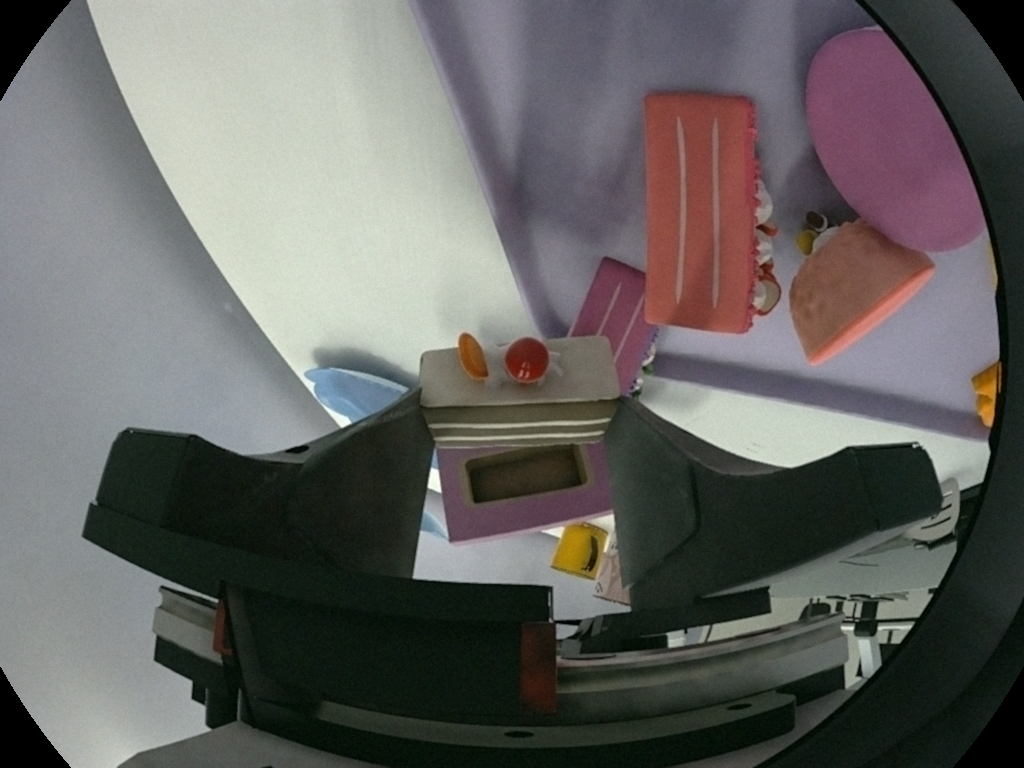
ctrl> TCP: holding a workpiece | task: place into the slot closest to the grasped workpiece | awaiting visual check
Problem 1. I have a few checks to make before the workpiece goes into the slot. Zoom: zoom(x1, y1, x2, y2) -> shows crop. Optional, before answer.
zoom(400, 300, 640, 540)
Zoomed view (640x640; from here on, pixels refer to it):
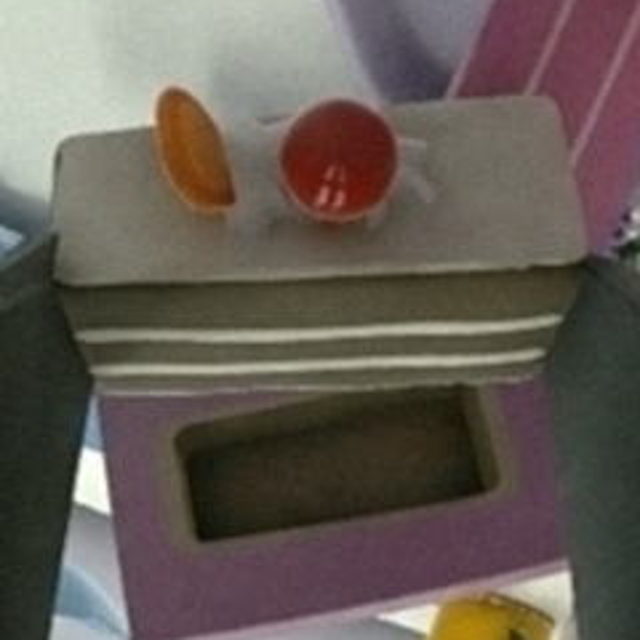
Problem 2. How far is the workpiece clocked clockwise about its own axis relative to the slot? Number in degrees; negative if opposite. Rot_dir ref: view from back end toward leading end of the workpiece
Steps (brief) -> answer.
Across its leading end, its midline runs from [94, 323] to [522, 303]
Matched to the slot, that would run from [96, 350] to [515, 277]
So it's rolled about 8° clockwise
Answer: 8
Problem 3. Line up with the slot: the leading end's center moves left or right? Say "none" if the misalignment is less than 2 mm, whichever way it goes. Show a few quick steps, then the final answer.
Leading end at [310, 314], slot at [335, 458]
Gap along the axis ≈ 75.4 mm
Pushed straight in, it lands at [313, 450]
Its miss has a component of 22.8 px left
Scale that way ≈ 4.69 px/mm
Offset = 22.8 / 4.69 = 4.9 mm
Answer: right
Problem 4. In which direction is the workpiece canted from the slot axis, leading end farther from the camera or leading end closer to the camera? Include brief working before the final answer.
If it were straight, the workpiece would be seen about 23° from end-on
It's seen about 26° from end-on
Its back end leans 26 - 23 = 3° farther from the camera, so its leading end points closer to the camera
Answer: closer
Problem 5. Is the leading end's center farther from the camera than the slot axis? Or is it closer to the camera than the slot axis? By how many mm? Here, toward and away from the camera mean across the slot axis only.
farther, 1.8 mm
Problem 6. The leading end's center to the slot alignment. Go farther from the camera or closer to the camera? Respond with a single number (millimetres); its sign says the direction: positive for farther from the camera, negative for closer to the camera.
-1.8
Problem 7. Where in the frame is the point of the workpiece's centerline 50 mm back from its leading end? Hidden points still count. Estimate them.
[318, 112]
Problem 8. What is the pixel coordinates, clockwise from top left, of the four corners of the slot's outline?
[169, 423], [470, 364], [504, 489], [191, 552]
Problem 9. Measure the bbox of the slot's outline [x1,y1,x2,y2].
[169, 364, 504, 552]
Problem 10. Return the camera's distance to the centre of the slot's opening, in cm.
23.1 cm
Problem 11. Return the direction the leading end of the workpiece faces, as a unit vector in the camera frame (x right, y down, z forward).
[-0.01, 0.51, 0.86]
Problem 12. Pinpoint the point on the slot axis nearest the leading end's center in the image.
[343, 325]
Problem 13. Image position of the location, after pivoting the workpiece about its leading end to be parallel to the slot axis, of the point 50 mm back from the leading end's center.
[306, 133]
